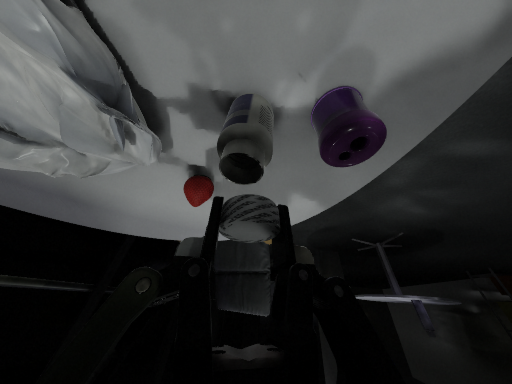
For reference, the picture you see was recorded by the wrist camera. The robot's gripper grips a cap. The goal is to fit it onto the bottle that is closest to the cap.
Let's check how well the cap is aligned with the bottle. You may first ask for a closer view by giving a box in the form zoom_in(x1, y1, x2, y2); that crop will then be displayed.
zoom_in(180, 120, 310, 250)
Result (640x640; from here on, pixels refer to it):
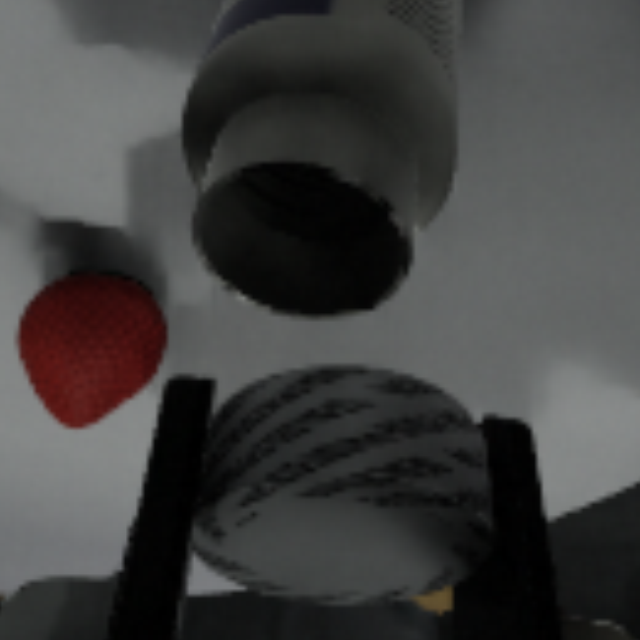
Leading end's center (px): x=345, y=445
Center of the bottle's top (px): x=301, y=250
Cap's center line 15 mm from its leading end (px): x=341, y=543
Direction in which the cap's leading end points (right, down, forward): [0.01, -0.78, 0.62]
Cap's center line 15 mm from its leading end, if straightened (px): x=333, y=544
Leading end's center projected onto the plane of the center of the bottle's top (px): x=361, y=306

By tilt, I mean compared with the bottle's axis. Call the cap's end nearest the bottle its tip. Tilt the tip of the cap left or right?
Right

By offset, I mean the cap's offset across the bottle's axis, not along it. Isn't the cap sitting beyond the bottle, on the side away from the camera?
Yes

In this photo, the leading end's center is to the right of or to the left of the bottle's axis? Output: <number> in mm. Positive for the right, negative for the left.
10.6

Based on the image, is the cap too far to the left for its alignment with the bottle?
No

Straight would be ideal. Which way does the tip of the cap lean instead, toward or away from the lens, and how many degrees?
Away from the lens, 3°

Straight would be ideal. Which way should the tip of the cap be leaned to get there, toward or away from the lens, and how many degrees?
Toward the lens, 3°
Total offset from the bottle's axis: 15.2 mm
